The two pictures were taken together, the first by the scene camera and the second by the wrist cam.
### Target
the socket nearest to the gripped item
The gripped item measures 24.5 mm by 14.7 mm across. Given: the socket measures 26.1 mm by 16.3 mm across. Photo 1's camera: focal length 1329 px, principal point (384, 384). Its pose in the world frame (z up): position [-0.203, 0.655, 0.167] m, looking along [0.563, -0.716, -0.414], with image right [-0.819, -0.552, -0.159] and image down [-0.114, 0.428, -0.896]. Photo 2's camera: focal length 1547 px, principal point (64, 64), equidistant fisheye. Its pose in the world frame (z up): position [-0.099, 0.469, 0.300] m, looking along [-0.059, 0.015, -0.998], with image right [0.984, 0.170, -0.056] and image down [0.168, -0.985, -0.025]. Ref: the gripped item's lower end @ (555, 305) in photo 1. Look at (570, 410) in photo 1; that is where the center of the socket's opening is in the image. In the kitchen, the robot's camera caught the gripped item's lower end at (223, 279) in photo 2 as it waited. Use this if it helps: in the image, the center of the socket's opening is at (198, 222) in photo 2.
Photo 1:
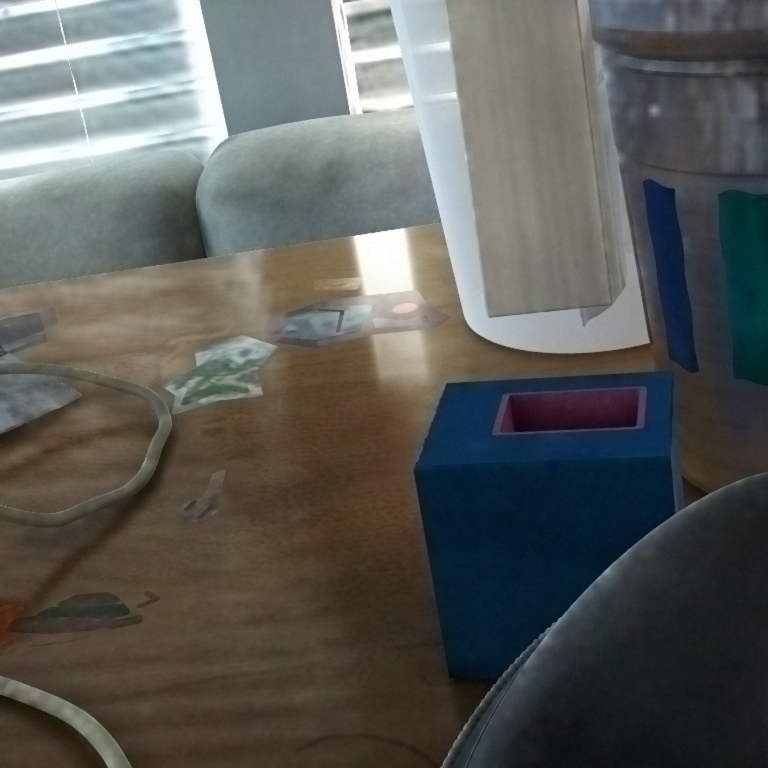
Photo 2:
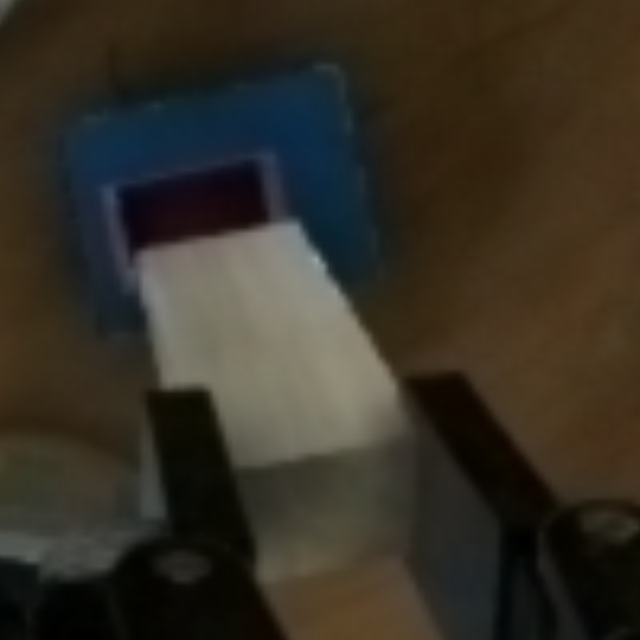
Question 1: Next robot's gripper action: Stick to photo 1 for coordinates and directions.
Tilt the gripped item's rear end 14 degrees to the near side, pivoting on its leading end. Twist it 3 degrees counterclockwise, as seen from its rear end. Move the gripped item 0.001 m right and 0.008 m to the near side. Then slide it straight in.

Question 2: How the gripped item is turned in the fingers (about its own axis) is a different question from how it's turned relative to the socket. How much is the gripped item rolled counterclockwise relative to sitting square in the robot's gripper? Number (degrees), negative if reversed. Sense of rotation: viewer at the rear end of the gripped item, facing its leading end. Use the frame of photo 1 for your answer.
8
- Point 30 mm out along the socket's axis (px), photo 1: (554, 266)
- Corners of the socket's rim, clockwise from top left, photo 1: (509, 395), (639, 388), (636, 426), (499, 433)
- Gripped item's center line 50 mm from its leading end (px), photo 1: (522, 44)
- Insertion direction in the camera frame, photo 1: [0.16, 0.90, 0.41]
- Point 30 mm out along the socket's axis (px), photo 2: (204, 238)
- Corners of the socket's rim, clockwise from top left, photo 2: (109, 190), (266, 156), (286, 253), (130, 287)
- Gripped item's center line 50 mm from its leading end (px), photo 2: (280, 418)
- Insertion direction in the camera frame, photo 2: [0.06, 0.02, 1.00]
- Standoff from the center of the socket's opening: 0.019 m
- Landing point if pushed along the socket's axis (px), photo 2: (218, 266)
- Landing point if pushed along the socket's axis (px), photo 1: (565, 393)

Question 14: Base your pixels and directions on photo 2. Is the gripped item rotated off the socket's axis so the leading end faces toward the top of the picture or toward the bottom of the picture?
Up

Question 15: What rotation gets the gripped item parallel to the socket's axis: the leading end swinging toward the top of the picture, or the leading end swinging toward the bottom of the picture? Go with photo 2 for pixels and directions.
Down
